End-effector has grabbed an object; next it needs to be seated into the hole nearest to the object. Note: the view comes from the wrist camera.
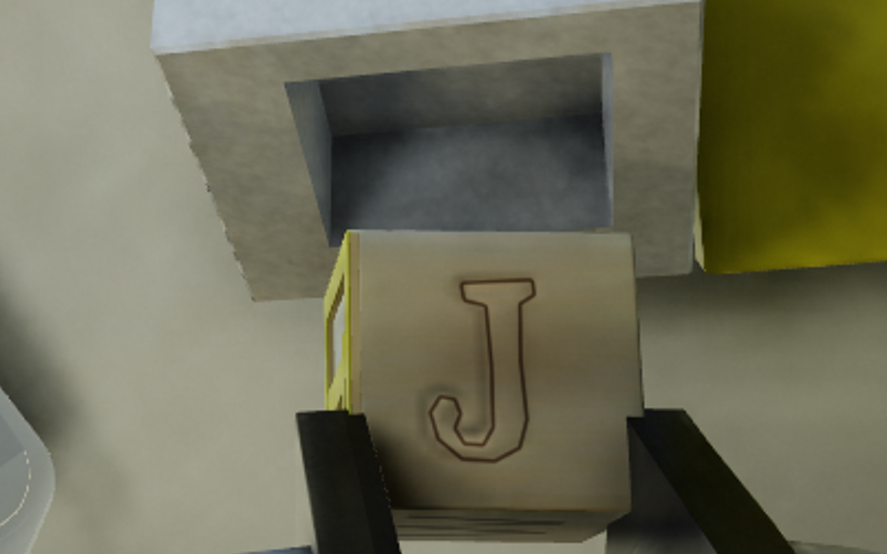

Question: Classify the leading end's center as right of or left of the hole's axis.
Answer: right
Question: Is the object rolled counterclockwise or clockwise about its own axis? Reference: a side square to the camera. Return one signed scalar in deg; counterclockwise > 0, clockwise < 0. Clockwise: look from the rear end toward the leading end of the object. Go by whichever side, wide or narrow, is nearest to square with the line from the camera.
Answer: -9
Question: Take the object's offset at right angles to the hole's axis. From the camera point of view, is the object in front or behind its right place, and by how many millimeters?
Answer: Behind, 3 mm
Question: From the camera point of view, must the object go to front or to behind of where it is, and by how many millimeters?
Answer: To front, 3 mm
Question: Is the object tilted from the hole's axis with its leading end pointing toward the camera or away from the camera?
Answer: toward
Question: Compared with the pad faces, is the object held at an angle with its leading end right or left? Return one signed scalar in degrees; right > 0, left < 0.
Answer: +2
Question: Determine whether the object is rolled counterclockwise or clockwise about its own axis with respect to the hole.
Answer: clockwise
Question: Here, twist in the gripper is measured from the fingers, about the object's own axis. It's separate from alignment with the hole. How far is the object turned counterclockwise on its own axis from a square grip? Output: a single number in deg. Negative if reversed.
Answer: +1
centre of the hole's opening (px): (457, 159)
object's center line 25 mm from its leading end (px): (475, 489)
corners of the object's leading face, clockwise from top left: (343, 228), (633, 231), (573, 302), (324, 299)
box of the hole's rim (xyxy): [279, 51, 616, 247]
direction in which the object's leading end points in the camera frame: [0.01, -0.95, 0.30]
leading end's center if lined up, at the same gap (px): (460, 254)
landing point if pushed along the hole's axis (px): (463, 173)
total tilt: 15 degrees
